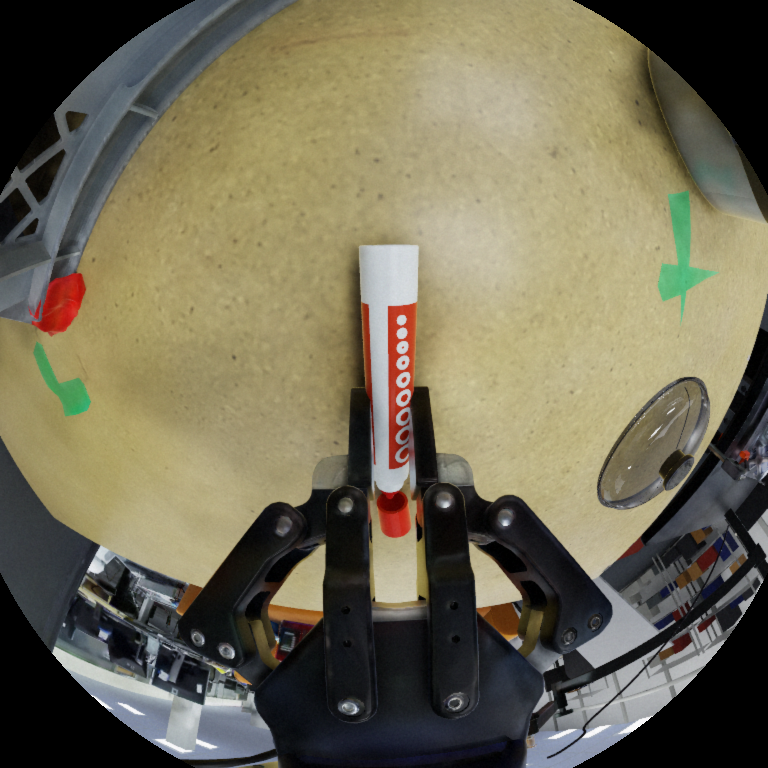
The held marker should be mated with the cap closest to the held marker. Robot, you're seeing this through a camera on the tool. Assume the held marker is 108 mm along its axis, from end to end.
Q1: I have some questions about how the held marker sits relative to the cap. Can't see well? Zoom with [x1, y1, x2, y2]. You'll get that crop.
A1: [330, 440, 460, 570]
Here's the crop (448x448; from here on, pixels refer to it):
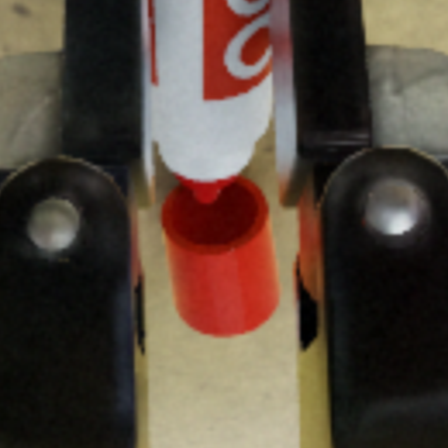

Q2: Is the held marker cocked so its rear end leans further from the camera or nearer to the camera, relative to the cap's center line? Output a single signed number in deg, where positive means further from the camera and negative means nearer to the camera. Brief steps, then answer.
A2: Leading end at [206, 194]
30 mm back along its center line: [206, 31]
If it were straight, that would be at [180, 36]
The difference has a component of 2.4 px further from the camera
At about 5.57 px/mm, that's 2.4 / 5.57 = 0.4 mm
Its rear end leans asin(0.4 / 30) = 1° that way, so its leading end points nearer to the camera
Answer: 1

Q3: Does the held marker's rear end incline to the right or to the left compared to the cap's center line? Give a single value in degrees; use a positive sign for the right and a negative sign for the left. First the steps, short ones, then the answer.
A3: Leading end at [206, 194]
30 mm back along its center line: [206, 31]
If it were straight, that would be at [180, 36]
The difference has a component of 25.8 px to the right
At about 8.44 px/mm, that's 25.8 / 8.44 = 3.1 mm
Its rear end leans asin(3.1 / 30) = 6° that way, so its leading end points to the left
Answer: 6

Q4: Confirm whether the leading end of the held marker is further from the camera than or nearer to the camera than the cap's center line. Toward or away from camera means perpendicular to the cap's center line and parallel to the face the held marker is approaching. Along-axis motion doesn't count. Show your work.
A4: Leading end at [206, 194], cap at [214, 211]
Gap along the axis ≈ 12.8 mm
Pushed straight in, it lands at [215, 248]
Its miss has a component of 36.3 px nearer to the camera
Scale that way ≈ 5.22 px/mm
Offset = 36.3 / 5.22 = 7.0 mm
Answer: nearer

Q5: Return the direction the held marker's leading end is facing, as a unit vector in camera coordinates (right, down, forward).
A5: [0.01, 0.89, 0.47]
